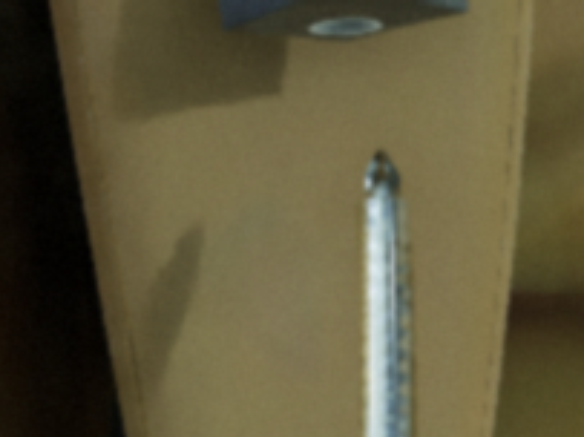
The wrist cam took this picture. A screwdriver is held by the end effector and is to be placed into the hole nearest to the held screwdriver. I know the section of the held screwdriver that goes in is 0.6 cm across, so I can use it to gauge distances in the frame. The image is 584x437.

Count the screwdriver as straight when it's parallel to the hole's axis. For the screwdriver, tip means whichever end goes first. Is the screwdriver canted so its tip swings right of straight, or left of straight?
Right
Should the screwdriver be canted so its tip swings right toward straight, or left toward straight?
Left
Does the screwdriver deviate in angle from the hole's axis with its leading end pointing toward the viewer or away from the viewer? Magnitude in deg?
20.4 deg away
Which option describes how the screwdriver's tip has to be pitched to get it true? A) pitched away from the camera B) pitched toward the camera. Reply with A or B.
B
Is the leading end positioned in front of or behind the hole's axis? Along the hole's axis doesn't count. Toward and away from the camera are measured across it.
In front
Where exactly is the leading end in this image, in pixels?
(381, 150)
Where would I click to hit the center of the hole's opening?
(345, 26)
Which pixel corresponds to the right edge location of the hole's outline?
(376, 25)
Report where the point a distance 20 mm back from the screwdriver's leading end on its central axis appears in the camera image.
(384, 250)
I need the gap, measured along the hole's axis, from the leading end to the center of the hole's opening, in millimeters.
26.4
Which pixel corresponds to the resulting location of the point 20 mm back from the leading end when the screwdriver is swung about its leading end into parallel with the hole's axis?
(391, 256)
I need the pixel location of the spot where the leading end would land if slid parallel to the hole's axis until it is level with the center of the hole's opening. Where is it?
(366, 15)
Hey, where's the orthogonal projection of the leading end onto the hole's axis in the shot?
(360, 156)
